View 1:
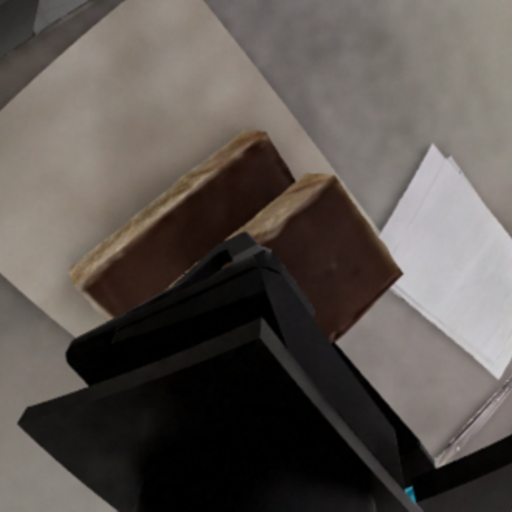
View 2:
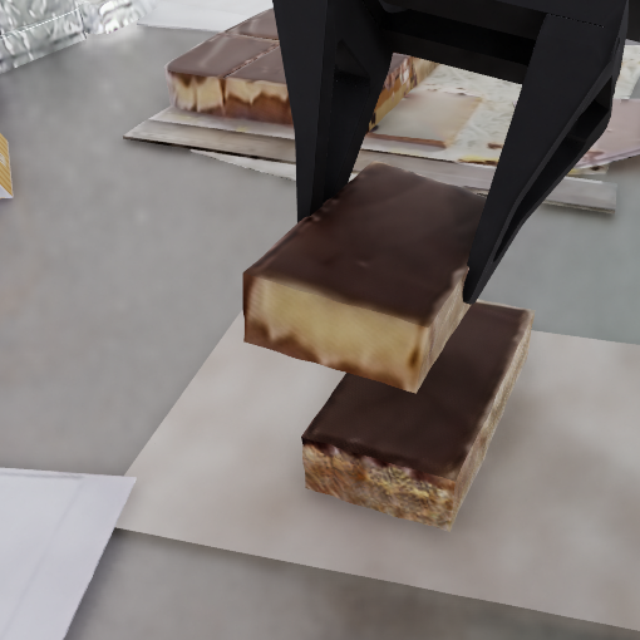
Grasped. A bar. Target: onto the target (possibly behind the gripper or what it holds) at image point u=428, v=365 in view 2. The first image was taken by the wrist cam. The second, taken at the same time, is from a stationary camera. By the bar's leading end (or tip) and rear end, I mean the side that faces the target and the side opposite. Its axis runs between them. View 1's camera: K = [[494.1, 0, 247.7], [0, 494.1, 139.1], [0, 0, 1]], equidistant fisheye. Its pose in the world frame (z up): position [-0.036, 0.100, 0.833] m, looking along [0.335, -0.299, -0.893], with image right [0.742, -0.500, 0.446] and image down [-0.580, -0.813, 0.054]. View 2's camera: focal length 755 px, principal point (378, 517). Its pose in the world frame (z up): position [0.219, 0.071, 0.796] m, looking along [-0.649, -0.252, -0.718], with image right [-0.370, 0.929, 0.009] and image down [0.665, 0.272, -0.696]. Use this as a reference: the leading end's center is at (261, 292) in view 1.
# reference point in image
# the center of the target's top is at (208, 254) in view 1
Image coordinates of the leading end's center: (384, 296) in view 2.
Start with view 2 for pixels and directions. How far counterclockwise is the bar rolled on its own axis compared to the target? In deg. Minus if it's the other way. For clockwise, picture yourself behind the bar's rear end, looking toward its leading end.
-0.5
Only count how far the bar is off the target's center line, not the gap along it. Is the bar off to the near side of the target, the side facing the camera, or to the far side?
far
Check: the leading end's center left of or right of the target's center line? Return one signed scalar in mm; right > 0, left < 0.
-16.7
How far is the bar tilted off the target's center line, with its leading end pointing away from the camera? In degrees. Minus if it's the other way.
0.7
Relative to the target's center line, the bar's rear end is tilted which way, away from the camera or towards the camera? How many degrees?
Towards, 0.7 degrees
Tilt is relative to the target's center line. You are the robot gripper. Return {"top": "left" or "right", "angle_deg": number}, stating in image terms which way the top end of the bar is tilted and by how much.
{"top": "right", "angle_deg": 6.3}
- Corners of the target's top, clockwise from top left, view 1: (74, 287), (269, 134), (321, 221), (149, 369)
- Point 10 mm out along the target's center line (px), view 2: (429, 341)
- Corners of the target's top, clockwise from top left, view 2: (411, 282), (534, 307), (451, 477), (297, 435)
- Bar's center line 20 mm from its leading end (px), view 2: (391, 242)
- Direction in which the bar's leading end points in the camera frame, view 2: [-0.12, 0.68, 0.73]
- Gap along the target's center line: 26.7 mm
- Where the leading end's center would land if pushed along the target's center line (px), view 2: (383, 361)
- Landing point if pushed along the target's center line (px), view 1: (234, 273)
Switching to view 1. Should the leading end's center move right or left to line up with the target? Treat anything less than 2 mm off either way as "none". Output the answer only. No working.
Left
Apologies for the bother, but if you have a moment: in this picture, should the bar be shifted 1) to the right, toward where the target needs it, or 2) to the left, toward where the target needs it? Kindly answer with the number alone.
2
